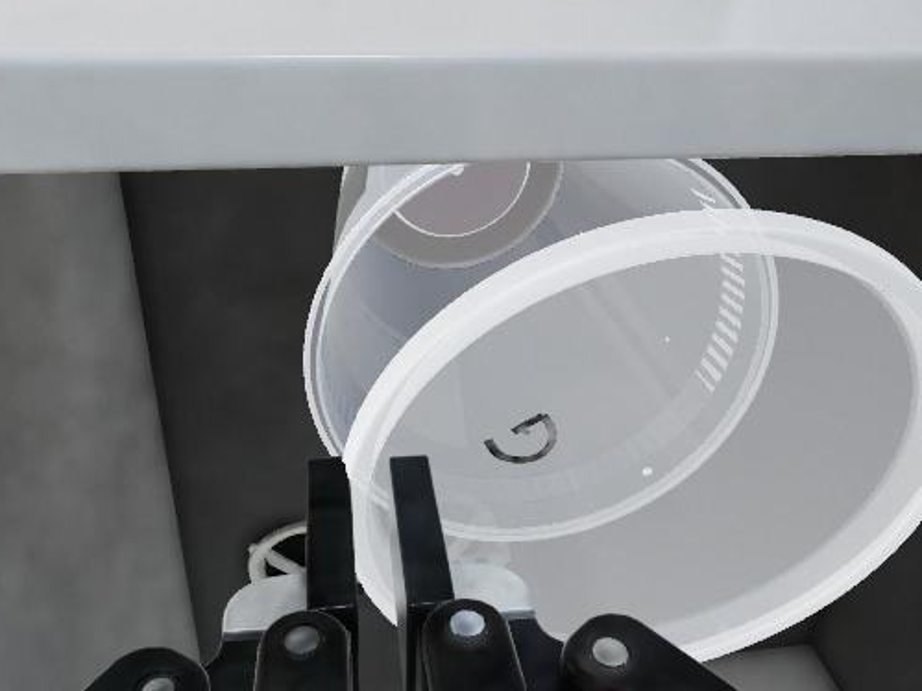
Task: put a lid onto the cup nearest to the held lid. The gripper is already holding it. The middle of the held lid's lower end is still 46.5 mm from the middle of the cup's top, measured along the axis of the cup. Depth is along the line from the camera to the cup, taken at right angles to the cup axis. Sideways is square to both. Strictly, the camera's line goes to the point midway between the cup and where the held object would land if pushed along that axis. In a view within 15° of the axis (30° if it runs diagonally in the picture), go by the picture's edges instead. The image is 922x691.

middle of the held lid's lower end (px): (646, 468)
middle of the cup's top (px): (548, 362)
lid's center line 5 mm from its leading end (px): (654, 487)
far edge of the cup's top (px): (628, 516)
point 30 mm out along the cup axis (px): (583, 438)
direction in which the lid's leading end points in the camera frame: [-0.13, -0.59, 0.80]
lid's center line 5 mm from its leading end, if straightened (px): (655, 485)
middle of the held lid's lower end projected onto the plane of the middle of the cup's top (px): (579, 345)

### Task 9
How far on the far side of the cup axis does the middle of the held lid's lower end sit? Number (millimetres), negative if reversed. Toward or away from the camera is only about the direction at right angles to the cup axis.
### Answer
0

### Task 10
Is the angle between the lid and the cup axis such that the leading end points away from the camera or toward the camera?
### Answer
toward

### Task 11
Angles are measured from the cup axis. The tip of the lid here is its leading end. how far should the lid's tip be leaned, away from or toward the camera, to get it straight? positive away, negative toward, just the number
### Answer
+4.8°
